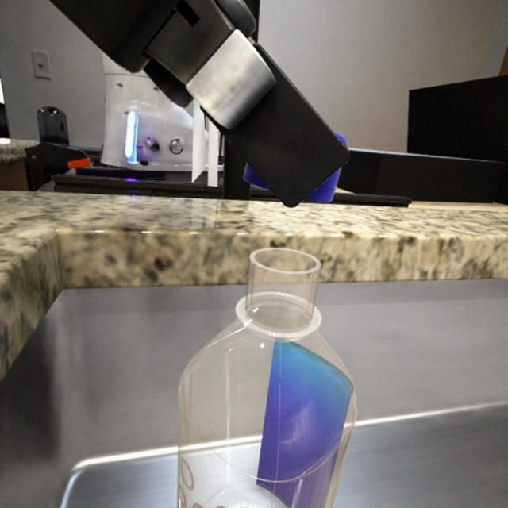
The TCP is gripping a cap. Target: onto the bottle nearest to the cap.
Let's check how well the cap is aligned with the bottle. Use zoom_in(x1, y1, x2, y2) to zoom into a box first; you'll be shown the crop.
zoom_in(190, 150, 330, 290)
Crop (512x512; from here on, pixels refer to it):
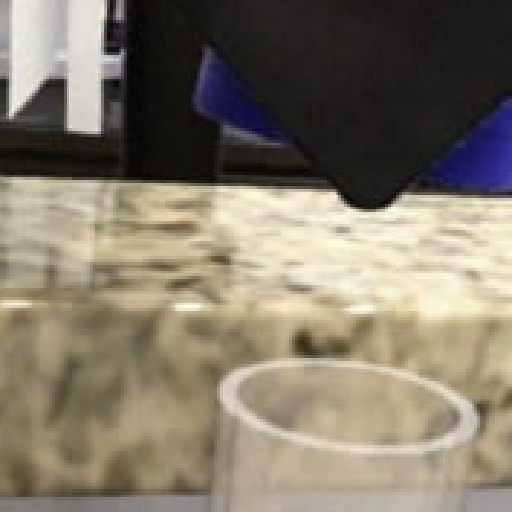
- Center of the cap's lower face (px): (354, 145)
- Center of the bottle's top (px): (348, 401)
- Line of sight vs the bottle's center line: 70.0°
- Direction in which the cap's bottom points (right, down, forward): [-0.23, 0.92, 0.31]
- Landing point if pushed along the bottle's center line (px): (324, 398)
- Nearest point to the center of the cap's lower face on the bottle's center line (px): (380, 148)
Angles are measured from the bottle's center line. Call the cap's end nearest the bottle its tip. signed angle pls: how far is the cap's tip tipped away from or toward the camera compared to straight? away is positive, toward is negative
-2.3°
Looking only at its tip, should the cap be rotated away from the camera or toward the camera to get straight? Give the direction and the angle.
Away from the camera, 2.3°
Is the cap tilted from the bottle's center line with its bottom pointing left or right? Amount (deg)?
8.1° left
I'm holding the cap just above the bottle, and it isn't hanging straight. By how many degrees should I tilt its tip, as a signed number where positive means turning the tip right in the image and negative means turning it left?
8.1°
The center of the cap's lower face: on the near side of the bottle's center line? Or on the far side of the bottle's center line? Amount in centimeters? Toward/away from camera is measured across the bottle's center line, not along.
0.01 cm to the far side
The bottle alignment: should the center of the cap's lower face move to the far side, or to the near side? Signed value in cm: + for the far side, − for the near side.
-0.01
